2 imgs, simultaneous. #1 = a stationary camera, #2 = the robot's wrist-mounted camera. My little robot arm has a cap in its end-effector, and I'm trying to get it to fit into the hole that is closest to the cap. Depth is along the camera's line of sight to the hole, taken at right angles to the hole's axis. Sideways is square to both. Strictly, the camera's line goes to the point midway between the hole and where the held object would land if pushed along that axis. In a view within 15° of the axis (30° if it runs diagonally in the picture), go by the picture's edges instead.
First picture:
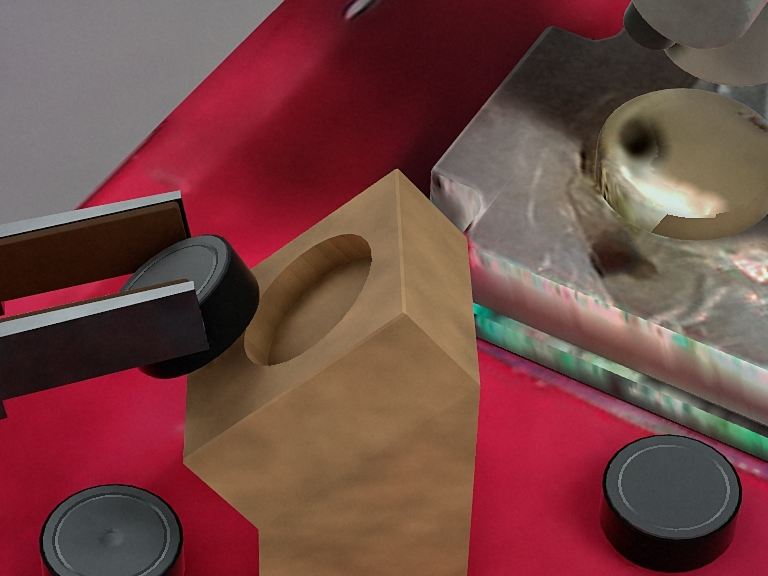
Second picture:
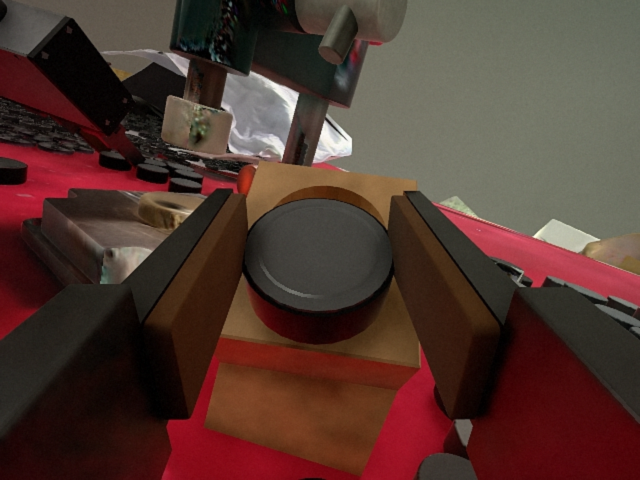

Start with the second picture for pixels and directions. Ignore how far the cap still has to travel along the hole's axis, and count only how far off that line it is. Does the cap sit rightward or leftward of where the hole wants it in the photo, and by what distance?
Leftward, 1 mm

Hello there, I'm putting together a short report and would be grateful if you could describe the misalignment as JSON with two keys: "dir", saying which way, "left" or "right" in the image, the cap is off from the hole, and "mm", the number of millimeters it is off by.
{"dir": "left", "mm": 1}

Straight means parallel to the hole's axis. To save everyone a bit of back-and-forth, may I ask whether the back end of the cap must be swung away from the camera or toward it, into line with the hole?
Toward

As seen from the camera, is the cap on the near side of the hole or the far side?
near

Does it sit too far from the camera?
No.

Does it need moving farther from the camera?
Yes.
